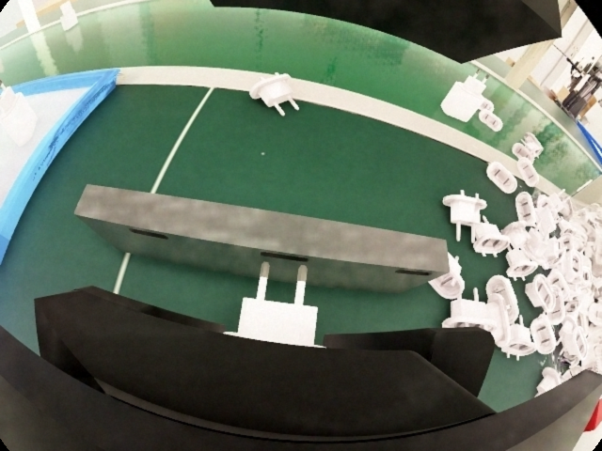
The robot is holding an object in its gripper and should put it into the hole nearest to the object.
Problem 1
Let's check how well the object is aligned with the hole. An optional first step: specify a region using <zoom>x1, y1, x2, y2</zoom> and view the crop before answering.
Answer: <zoom>210, 210, 360, 360</zoom>
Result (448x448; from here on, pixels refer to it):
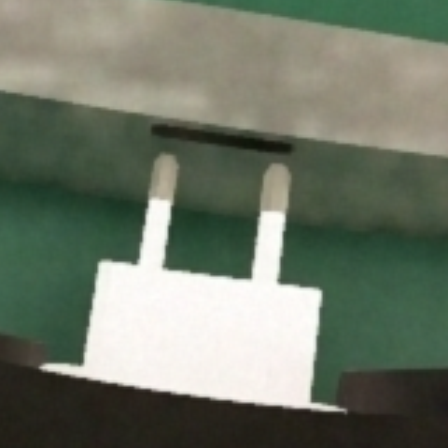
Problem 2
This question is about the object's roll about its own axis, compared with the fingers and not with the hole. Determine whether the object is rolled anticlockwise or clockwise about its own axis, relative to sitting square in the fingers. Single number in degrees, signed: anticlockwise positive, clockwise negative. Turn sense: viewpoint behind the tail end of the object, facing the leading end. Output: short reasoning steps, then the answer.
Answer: Across its leading end, its midline runs from (157, 154) to (289, 166)
Square in the fingers, that would run from (153, 149) to (289, 170)
So it's rolled about 18° anticlockwise
Answer: 18
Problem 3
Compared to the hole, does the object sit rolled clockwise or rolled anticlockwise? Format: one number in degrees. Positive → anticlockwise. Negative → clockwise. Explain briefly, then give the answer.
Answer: Across its leading end, its midline runs from (157, 154) to (289, 166)
Matched to the hole, that would run from (153, 149) to (289, 170)
So it's rolled about 19° anticlockwise
Answer: 19
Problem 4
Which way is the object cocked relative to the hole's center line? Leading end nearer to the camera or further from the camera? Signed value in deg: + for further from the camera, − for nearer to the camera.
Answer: -6
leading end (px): (222, 160)
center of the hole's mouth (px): (221, 139)
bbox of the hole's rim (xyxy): [146, 124, 296, 153]
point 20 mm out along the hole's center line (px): (206, 268)
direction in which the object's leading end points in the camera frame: [0.12, -0.93, 0.34]
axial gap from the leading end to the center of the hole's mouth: 3.3 mm
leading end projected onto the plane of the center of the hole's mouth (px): (224, 139)
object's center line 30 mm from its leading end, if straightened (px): (198, 359)
